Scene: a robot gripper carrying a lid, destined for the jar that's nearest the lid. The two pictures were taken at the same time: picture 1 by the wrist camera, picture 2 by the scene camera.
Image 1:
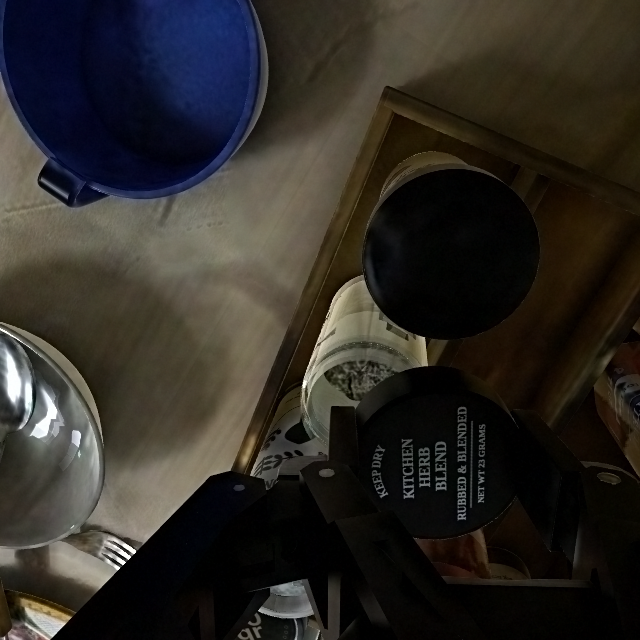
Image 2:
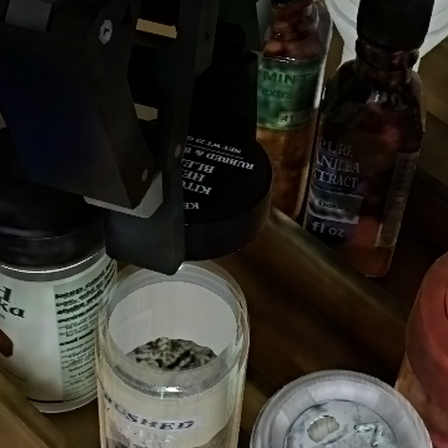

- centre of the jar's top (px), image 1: [363, 413]
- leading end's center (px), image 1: [429, 441]
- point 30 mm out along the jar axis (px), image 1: [356, 464]
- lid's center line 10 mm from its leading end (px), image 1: [434, 460]
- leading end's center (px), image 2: [186, 202]
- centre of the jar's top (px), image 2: [173, 310]
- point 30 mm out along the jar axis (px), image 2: [175, 247]
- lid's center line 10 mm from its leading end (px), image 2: [188, 176]
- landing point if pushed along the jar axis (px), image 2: [184, 253]
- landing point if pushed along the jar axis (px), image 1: [425, 402]

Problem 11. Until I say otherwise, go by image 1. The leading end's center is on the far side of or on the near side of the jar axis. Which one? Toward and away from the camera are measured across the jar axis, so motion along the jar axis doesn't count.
near side

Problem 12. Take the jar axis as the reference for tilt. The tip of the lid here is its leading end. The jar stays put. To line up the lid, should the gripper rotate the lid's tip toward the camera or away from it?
Rotate the tip 2° toward the camera.

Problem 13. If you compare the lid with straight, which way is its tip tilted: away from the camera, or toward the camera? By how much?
Away from the camera, 2 degrees

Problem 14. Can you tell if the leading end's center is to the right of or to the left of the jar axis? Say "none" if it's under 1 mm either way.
right

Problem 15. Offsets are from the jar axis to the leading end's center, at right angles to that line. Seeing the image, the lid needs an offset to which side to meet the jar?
The left

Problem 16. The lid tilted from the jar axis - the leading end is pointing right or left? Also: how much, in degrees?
left, 7°

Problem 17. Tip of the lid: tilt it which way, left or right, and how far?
7° to the right
